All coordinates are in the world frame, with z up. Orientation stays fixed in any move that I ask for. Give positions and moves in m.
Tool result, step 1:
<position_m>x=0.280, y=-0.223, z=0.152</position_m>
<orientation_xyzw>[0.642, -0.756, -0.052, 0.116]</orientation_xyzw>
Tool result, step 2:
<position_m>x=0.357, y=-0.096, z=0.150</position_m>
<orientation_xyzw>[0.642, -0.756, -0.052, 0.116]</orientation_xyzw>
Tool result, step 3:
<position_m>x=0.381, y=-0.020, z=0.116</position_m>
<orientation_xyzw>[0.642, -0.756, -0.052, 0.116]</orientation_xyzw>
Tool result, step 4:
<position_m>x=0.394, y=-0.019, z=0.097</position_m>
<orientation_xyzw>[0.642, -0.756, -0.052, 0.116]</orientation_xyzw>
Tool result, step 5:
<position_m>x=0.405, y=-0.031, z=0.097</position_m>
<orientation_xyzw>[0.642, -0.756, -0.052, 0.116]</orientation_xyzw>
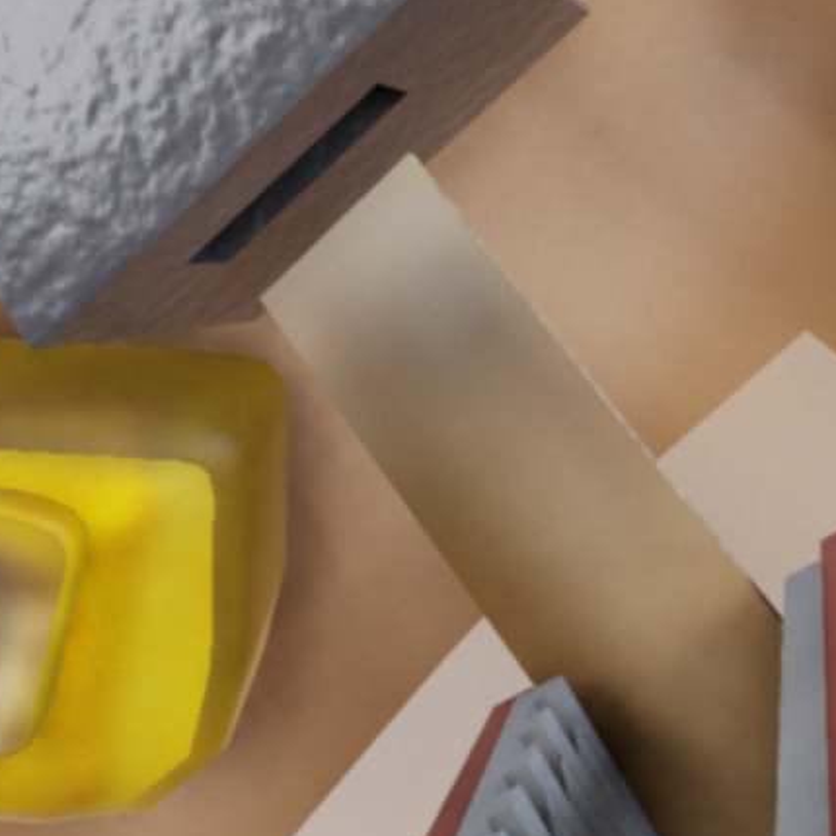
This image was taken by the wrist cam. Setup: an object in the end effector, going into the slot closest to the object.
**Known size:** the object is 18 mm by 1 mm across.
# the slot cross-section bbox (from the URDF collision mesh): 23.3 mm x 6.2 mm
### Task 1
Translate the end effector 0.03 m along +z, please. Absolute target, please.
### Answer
x=0.405, y=-0.031, z=0.127
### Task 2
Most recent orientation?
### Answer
[0.642, -0.756, -0.052, 0.116]
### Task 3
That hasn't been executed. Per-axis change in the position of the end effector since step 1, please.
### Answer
x=0.125, y=0.192, z=-0.055
